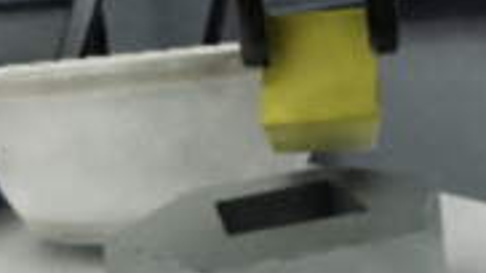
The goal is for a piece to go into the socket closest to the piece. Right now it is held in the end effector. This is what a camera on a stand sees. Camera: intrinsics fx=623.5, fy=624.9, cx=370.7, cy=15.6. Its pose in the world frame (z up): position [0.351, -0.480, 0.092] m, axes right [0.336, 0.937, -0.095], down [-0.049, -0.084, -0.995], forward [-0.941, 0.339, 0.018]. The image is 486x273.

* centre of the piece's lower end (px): (323, 139)
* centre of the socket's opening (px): (285, 205)
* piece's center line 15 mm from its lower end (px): (321, 82)
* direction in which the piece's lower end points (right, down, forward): [0.06, 0.90, -0.43]
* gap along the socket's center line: 10 mm
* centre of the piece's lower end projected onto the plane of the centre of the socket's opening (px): (327, 180)
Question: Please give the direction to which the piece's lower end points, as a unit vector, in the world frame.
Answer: [0.38, -0.16, -0.91]
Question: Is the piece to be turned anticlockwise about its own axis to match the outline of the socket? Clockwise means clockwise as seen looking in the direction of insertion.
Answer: yes
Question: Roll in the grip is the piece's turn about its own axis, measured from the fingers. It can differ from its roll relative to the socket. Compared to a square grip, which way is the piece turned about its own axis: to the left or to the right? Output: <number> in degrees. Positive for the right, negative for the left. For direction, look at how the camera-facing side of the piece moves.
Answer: 1.1
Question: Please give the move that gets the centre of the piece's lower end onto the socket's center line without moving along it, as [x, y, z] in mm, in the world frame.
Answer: [14.8, -13.7, 0.0]
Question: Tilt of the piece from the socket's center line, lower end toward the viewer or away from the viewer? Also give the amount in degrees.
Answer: 24.2° toward
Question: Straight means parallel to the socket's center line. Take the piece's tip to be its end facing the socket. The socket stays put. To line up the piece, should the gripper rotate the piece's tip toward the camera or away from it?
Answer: Rotate the tip 24.2° away from the camera.
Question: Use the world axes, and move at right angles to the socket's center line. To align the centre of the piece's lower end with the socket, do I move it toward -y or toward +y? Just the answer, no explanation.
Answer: -y
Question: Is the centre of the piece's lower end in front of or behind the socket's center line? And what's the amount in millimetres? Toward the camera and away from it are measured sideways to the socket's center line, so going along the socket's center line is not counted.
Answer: 17 mm behind
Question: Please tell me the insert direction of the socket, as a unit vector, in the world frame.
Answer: [0.00, 0.00, -1.00]
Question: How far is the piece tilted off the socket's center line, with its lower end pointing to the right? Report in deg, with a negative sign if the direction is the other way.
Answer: -4.3
